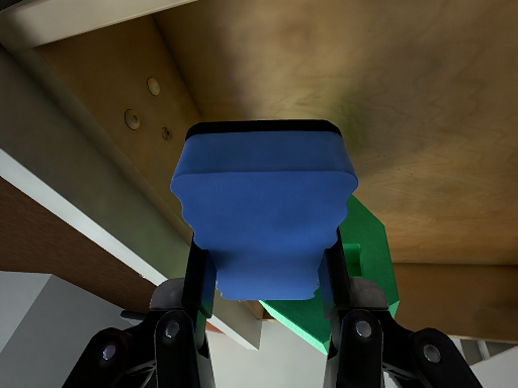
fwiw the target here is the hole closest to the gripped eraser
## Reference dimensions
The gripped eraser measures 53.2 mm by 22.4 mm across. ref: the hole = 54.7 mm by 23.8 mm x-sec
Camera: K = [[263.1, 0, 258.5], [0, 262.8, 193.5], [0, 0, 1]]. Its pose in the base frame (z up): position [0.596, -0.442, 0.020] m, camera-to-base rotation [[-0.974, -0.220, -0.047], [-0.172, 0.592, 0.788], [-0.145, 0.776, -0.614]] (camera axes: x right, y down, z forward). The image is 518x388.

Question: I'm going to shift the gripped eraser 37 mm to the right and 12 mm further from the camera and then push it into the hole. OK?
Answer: Not yet. Tilt the gripped eraser's rear end 13 deg to the left and 6 deg further from the camera, pivoting on its leading end. Twist it 6 deg clockwise, as seen from its rear end. Then make that move, and guide it straight in.

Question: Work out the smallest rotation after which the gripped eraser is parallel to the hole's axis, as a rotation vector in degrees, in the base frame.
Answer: [0, 0, 14]

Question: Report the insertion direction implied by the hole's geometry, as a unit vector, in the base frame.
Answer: [-0.45, 0.89, 0.00]

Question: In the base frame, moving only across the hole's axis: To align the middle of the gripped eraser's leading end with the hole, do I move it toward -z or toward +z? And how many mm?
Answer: 26 mm -z

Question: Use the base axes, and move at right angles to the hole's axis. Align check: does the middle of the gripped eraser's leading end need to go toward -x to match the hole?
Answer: Yes

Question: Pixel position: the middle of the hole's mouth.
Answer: (320, 259)

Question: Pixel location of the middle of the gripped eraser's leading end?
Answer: (267, 281)

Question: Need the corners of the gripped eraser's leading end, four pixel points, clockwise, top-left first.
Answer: (231, 264), (303, 263), (307, 300), (229, 300)

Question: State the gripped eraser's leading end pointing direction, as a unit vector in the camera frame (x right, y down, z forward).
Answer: [0.04, 0.63, 0.78]

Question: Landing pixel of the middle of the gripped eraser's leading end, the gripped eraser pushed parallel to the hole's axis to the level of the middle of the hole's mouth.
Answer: (277, 295)

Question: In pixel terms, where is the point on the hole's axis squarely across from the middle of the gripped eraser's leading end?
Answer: (315, 242)

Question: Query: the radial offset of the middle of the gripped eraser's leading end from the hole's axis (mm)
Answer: 39
